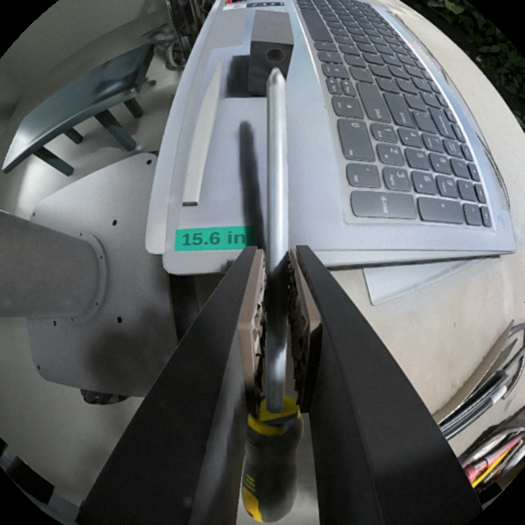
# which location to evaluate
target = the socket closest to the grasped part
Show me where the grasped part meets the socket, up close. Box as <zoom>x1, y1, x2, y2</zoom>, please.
<zoom>220, 0, 330, 110</zoom>
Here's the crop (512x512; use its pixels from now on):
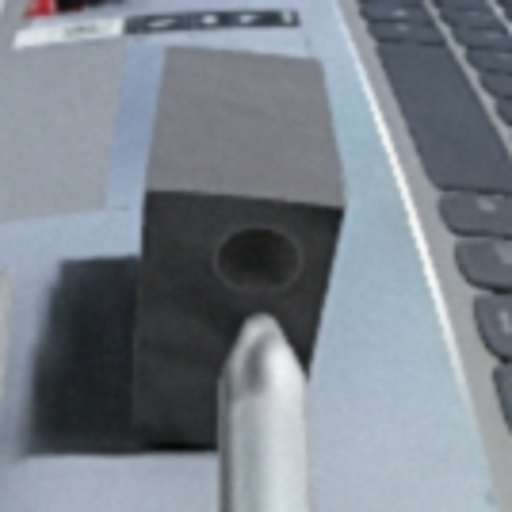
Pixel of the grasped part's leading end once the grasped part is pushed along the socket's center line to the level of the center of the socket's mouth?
(258, 226)
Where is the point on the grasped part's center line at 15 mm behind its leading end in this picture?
(263, 432)
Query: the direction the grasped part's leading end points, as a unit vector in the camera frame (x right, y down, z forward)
[0.00, -1.00, -0.09]
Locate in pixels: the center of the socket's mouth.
(258, 260)
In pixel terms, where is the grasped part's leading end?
(260, 316)
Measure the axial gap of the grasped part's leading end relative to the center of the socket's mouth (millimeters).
20
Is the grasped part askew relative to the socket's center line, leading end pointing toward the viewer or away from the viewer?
toward
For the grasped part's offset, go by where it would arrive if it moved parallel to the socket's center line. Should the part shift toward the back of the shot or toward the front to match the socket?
Toward the back
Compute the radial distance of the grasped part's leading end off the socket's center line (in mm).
5
